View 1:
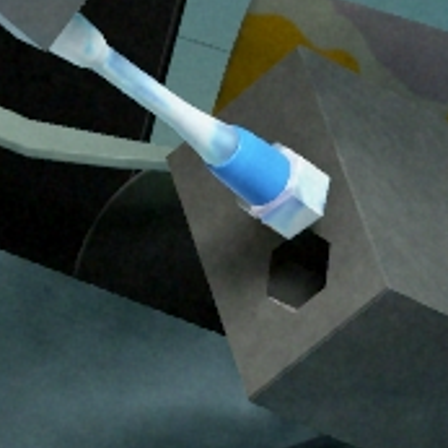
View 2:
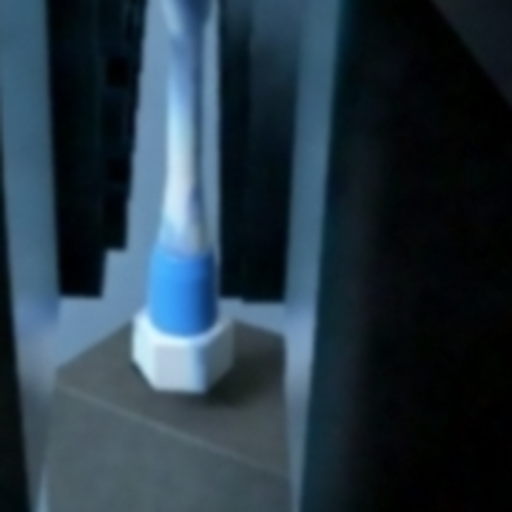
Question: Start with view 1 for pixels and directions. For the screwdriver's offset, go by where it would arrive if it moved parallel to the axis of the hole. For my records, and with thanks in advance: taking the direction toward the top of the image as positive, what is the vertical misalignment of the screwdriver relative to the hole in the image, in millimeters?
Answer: +6.9 mm
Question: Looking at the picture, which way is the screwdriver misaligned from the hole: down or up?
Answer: Up
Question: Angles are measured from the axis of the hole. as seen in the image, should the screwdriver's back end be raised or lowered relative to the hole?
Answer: it should be lowered.
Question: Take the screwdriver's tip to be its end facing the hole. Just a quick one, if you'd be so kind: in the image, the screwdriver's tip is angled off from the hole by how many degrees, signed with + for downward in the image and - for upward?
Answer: +8°
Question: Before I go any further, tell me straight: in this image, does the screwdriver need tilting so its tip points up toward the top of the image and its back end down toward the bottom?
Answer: Yes
